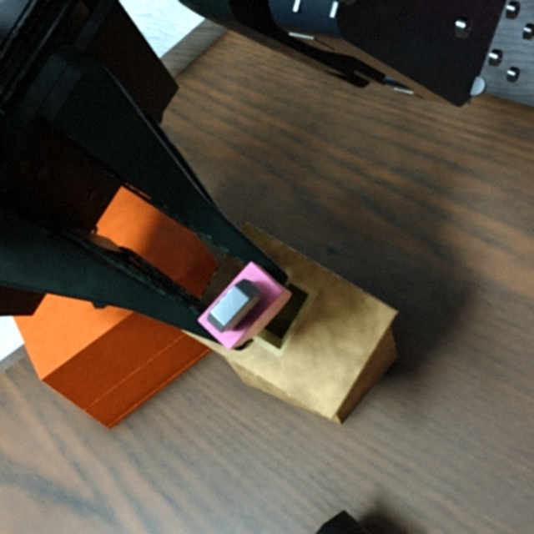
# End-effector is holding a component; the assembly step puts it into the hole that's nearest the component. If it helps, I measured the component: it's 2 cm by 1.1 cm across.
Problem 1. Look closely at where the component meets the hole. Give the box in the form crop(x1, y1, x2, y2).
crop(180, 240, 340, 400)
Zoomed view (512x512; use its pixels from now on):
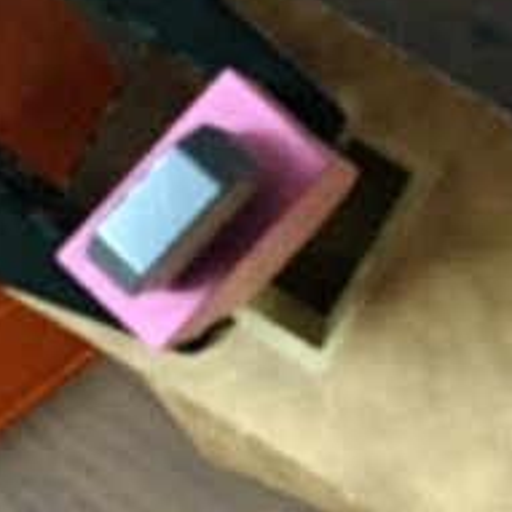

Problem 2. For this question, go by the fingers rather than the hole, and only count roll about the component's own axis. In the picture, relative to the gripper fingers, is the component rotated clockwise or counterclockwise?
It's rotated clockwise.

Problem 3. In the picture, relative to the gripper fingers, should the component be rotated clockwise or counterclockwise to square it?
It should be rotated counterclockwise.

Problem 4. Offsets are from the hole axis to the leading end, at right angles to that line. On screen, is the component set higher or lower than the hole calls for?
higher

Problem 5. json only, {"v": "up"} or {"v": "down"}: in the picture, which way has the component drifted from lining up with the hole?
{"v": "up"}

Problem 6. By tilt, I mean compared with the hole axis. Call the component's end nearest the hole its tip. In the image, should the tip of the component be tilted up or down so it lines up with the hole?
up

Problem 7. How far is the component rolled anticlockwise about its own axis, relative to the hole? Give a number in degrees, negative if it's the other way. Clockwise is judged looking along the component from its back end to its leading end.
-12

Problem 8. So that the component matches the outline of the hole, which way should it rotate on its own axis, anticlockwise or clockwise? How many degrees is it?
anticlockwise, 12 degrees

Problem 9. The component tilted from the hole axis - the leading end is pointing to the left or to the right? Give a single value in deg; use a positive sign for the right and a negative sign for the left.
3

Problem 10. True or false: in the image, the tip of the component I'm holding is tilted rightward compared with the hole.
True
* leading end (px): x=257, y=211
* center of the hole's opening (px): x=322, y=236
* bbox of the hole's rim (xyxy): [221, 119, 424, 352]
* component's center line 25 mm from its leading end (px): x=224, y=210
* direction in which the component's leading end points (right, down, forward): [0.10, 0.07, 0.99]
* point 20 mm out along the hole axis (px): x=315, y=260

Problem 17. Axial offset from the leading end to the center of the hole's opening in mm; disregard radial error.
Unclear when looking along the axis: about 5 to 26 mm. A side view would help.
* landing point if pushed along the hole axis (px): x=263, y=203
